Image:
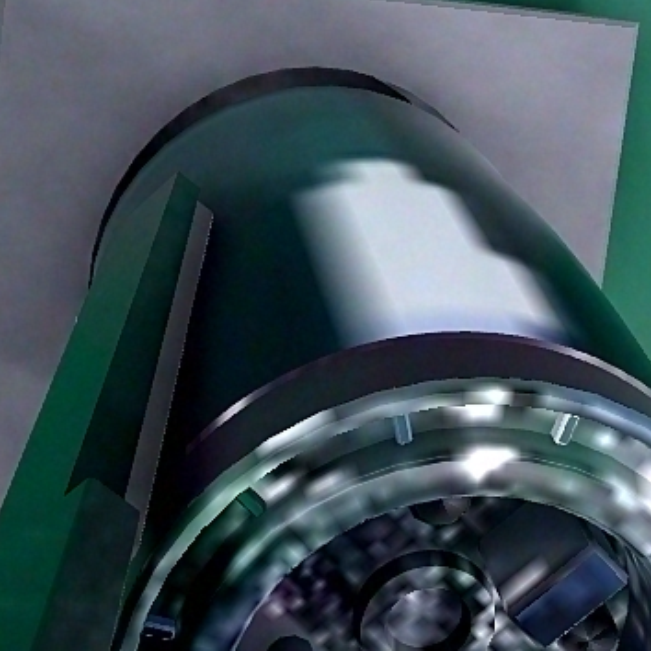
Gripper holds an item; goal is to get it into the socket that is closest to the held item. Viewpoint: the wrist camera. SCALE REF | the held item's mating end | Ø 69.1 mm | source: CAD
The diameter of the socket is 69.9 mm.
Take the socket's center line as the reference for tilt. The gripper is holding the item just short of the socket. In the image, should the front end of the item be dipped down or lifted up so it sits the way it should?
down

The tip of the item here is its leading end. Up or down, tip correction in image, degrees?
Down 9°

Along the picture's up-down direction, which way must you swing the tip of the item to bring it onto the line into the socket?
Downward

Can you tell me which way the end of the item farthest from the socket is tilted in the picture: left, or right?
Left

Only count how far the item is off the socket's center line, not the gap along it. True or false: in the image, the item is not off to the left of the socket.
False

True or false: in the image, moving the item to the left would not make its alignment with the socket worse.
False
